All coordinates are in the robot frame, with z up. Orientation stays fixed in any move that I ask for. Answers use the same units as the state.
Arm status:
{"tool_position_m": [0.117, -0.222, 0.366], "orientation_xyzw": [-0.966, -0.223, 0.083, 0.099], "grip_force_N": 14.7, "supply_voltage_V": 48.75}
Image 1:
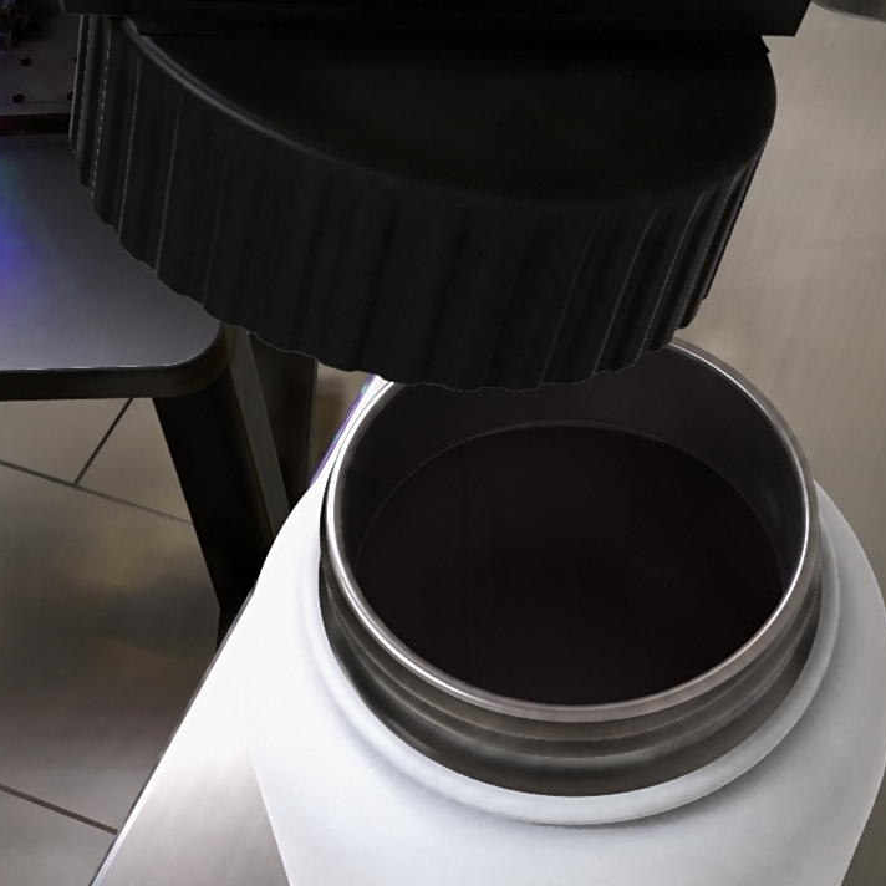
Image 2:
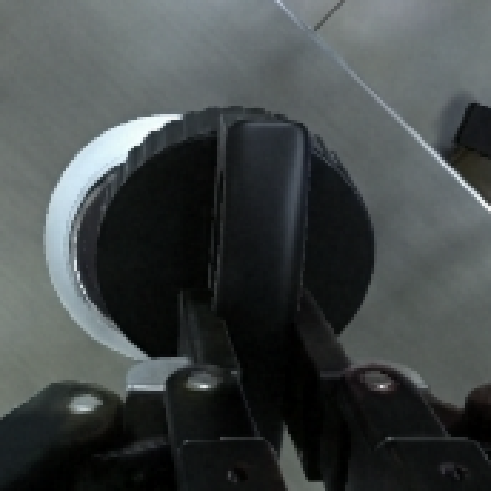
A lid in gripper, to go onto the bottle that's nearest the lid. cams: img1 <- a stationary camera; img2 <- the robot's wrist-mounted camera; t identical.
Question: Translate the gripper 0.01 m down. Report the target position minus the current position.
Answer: [0.000, 0.000, -0.010]
